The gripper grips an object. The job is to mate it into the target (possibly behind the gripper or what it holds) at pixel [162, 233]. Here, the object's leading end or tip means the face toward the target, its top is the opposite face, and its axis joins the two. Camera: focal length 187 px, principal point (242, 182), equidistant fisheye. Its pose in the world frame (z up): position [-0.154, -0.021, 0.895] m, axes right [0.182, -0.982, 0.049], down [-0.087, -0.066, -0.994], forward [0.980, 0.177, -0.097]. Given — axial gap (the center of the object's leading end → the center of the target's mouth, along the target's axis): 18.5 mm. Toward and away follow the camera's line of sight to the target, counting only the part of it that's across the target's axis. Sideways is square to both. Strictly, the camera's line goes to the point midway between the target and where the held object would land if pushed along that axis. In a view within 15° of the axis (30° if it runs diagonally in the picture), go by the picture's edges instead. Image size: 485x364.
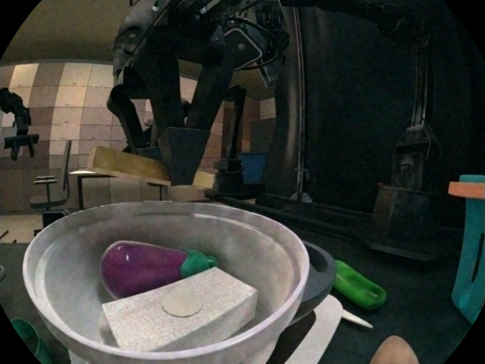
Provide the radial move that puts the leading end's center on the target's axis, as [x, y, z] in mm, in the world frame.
[-24.6, -23.7, 0.0]
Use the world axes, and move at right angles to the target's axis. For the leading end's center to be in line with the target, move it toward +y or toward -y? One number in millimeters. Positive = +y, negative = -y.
-23.7
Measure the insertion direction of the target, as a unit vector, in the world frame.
[0.00, 0.00, -1.00]
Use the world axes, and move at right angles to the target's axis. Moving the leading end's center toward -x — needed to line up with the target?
yes
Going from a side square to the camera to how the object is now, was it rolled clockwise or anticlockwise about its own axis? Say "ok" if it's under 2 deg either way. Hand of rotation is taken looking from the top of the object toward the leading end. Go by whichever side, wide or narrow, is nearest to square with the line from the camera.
anticlockwise
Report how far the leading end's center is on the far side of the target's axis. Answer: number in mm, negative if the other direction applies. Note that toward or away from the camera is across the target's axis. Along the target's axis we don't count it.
33.9
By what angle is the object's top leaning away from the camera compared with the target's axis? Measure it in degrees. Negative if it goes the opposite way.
11
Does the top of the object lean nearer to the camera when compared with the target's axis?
no
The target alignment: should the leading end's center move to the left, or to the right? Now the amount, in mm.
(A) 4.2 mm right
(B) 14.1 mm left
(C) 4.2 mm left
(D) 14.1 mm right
A
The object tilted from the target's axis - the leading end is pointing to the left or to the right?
left
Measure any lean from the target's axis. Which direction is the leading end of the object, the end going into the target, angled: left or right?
left
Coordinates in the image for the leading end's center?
(152, 180)
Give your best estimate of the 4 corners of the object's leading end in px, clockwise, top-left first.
(86, 170), (92, 166), (212, 189), (188, 189)
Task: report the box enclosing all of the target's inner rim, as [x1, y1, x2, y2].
[27, 203, 304, 350]
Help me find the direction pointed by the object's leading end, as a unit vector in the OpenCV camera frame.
[-0.07, 0.99, -0.13]
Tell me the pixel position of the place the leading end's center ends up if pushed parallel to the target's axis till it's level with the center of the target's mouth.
(153, 212)
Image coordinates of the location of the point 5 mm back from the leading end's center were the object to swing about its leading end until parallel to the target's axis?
(152, 172)
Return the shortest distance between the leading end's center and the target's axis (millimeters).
34.1 mm
